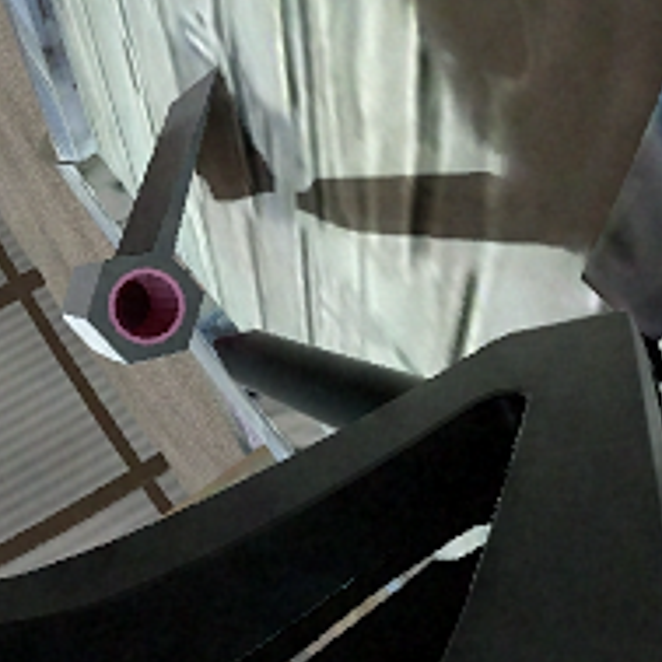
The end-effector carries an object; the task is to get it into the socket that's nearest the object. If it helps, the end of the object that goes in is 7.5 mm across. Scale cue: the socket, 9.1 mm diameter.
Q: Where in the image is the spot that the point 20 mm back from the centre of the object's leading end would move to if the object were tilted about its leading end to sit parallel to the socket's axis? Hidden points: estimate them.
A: [262, 352]
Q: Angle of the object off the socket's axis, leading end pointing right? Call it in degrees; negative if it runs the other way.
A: -4
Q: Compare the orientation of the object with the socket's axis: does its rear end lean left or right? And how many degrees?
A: right, 4 degrees
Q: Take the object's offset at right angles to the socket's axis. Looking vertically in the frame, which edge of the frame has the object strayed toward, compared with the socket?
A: The bottom edge
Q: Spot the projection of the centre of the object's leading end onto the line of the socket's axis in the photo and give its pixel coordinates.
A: [148, 306]
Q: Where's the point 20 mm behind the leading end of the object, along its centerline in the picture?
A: [273, 366]
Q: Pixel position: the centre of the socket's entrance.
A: [146, 306]
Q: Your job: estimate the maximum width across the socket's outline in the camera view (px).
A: 66 px
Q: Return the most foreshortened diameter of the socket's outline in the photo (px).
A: 64 px
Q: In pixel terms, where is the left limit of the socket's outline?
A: [113, 305]
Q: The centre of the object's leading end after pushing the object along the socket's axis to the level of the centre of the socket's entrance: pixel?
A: [213, 343]
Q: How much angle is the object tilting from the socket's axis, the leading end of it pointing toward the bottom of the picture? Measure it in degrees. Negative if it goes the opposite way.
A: -5
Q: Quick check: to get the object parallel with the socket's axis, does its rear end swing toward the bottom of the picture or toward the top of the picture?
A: up
